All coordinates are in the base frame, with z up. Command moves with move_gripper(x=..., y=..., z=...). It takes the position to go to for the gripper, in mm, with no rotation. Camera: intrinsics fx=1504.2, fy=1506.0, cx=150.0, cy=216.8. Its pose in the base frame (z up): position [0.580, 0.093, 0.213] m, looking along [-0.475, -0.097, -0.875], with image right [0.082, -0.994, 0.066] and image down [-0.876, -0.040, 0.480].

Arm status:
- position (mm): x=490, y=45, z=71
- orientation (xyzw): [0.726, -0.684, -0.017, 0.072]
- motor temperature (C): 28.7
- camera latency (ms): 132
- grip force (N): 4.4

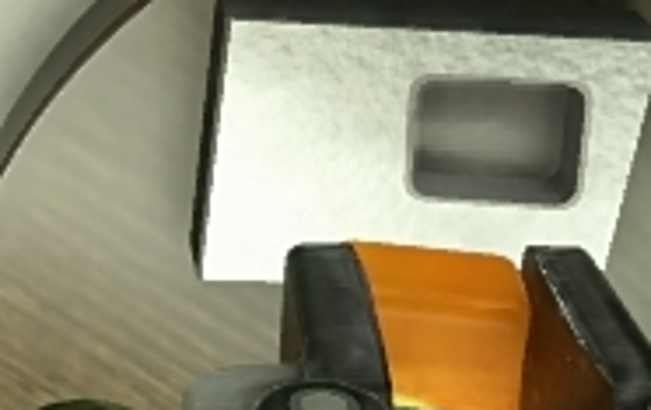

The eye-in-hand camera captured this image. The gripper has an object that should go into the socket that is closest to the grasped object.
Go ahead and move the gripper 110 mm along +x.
move_gripper(x=600, y=45, z=71)
